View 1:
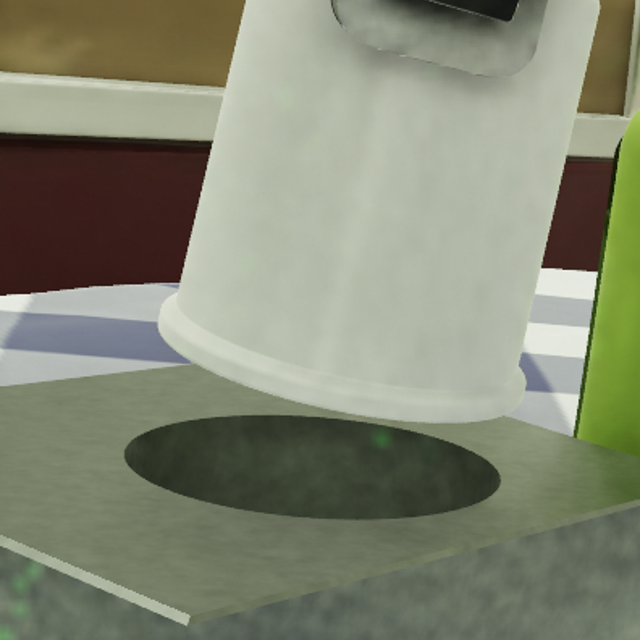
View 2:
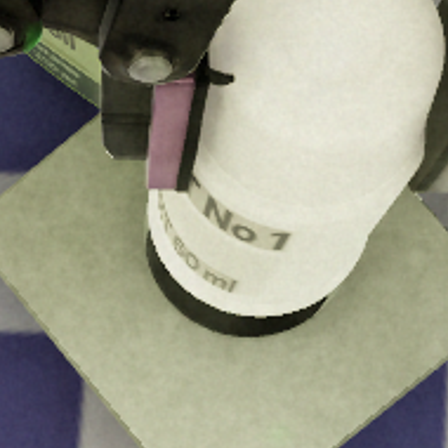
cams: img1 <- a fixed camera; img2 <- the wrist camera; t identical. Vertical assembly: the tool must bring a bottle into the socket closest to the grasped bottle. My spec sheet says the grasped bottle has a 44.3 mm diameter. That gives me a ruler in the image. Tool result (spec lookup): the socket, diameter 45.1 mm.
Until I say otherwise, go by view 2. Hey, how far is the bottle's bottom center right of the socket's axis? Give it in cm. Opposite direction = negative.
0.06

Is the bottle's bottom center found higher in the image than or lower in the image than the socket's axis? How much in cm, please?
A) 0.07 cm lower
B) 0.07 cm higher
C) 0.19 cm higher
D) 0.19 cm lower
C

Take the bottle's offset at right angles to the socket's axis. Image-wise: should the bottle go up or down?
Down

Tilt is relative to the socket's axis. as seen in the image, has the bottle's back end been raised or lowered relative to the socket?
it's been raised.

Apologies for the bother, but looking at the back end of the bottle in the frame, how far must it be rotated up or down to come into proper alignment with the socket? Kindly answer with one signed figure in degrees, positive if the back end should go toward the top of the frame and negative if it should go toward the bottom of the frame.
-6°
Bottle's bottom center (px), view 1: (344, 360)
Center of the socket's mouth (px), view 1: (317, 463)
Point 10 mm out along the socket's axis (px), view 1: (325, 385)
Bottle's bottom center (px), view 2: (257, 209)
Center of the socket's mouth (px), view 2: (249, 232)
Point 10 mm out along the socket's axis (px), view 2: (253, 223)
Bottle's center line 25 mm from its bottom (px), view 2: (278, 162)
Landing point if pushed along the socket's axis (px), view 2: (252, 223)
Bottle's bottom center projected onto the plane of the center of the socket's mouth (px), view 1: (333, 465)

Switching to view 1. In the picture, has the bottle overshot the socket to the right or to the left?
It has overshot to the right.

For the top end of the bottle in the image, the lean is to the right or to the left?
right

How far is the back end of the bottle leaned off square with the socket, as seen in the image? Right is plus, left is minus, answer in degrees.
7°
